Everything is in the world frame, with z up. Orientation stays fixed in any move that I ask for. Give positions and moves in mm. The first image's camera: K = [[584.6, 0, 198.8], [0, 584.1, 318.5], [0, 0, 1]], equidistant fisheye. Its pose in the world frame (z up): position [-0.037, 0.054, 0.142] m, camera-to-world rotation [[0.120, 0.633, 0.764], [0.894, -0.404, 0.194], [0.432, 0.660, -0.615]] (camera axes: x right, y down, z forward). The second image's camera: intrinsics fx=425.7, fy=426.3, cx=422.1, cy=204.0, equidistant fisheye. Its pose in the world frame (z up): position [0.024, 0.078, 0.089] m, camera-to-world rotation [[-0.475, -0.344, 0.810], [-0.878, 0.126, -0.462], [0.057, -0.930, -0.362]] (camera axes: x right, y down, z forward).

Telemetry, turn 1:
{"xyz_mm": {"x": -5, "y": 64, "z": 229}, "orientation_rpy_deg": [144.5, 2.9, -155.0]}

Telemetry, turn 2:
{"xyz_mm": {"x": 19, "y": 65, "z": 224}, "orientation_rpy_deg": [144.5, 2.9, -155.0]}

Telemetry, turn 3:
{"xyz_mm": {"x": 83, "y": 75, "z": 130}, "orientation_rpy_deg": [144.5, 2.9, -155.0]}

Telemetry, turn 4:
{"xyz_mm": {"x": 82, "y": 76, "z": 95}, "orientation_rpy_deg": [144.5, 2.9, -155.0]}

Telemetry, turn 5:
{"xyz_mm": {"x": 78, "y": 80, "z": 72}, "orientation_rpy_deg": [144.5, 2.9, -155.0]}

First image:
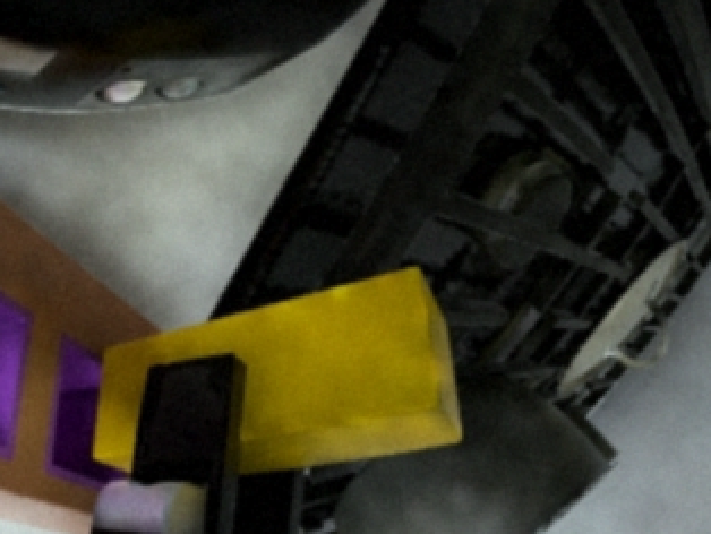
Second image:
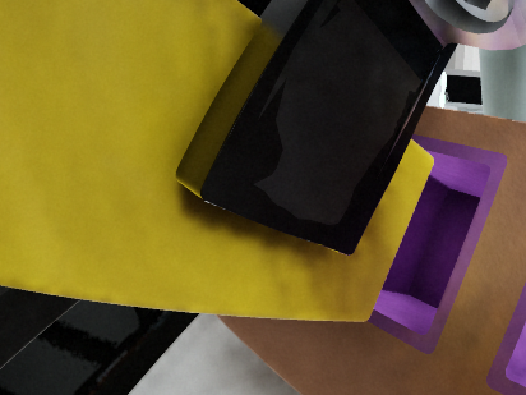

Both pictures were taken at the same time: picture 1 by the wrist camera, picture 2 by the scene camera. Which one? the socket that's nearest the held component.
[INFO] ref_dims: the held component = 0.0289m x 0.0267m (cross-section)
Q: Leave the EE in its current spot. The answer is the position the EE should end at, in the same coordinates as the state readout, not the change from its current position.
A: {"x": 78, "y": 80, "z": 72}

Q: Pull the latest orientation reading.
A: [144.5, 2.9, -155.0]

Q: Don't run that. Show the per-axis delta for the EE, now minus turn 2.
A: {"x": 59, "y": 15, "z": -152}
